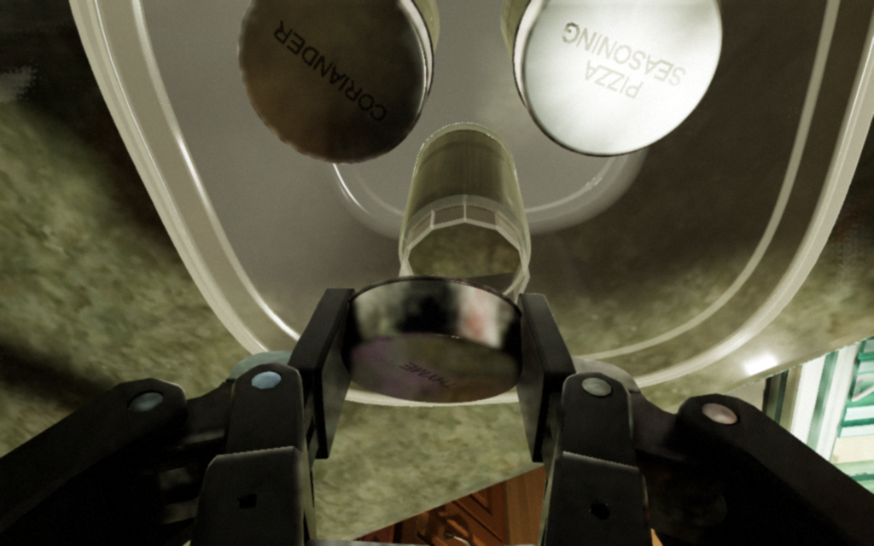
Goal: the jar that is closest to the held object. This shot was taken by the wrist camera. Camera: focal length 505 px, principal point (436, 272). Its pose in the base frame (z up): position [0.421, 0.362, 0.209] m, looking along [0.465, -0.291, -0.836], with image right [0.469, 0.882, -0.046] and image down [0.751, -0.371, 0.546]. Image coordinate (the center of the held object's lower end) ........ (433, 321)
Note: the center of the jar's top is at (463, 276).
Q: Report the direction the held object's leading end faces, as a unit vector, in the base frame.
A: [-0.35, 0.21, -0.91]
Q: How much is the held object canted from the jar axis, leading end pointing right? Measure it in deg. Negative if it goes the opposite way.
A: 0
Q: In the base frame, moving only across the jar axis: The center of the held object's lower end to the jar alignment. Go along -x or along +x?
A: +x
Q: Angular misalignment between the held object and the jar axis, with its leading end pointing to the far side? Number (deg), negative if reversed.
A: -24
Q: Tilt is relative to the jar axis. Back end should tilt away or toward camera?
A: toward
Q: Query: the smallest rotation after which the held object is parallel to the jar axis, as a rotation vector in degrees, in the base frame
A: [-12, -21, 0]
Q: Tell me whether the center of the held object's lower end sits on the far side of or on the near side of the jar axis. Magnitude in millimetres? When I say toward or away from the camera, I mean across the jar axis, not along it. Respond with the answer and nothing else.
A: 0.9 mm to the near side
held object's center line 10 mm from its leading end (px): (431, 358)
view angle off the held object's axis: 63°
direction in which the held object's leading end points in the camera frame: [0.06, -0.84, 0.54]
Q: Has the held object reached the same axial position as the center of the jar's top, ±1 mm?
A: no
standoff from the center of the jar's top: 22.5 mm
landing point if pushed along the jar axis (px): (437, 272)
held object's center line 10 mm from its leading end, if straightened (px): (431, 348)
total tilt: 24°
